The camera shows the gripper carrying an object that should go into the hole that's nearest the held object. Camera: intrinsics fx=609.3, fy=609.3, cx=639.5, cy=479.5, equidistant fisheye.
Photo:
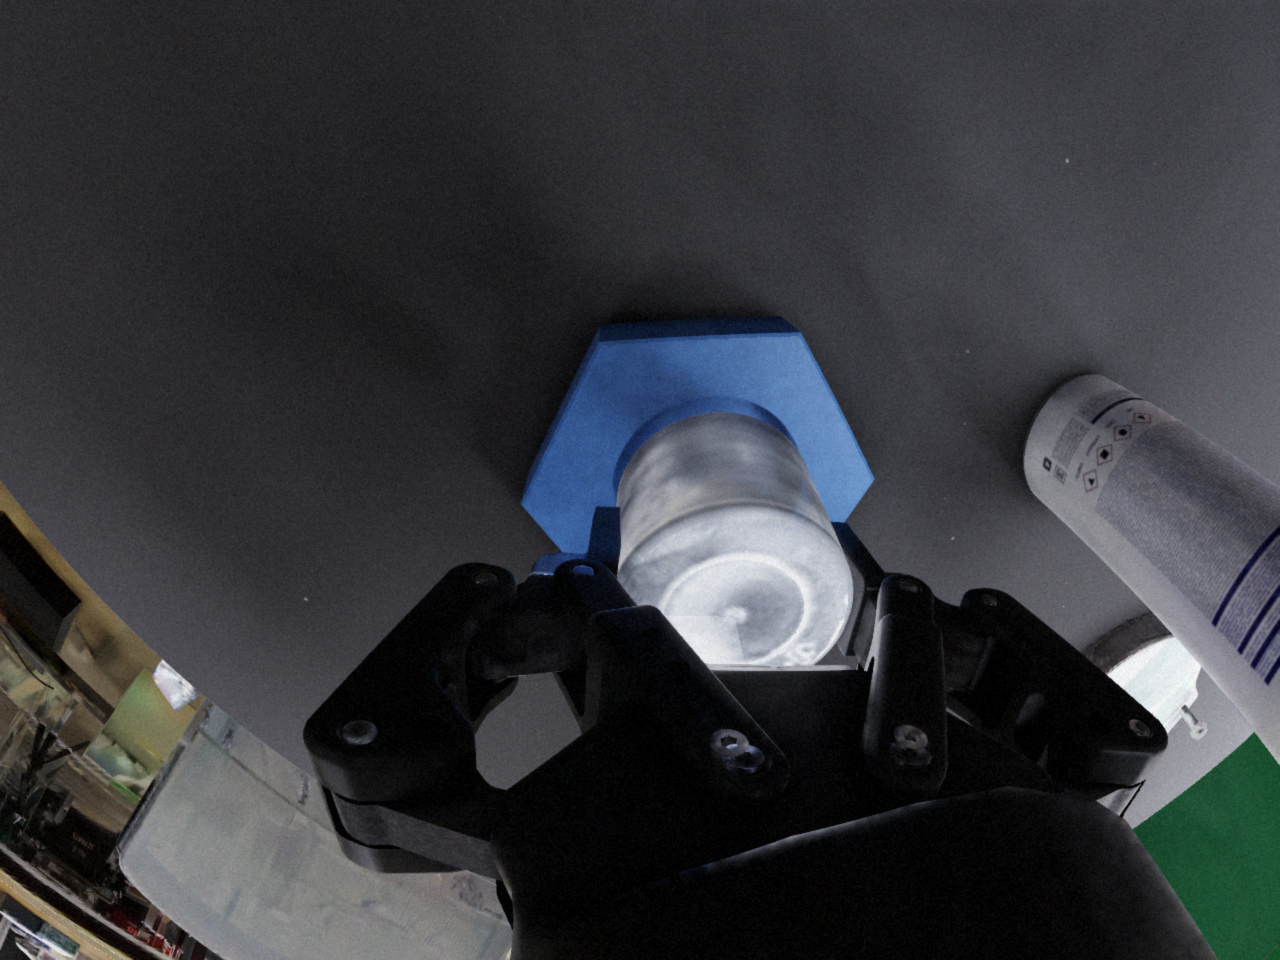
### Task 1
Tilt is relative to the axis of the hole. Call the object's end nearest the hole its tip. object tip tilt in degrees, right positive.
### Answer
4
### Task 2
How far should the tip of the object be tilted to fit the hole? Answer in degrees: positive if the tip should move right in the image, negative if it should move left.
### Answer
-4°
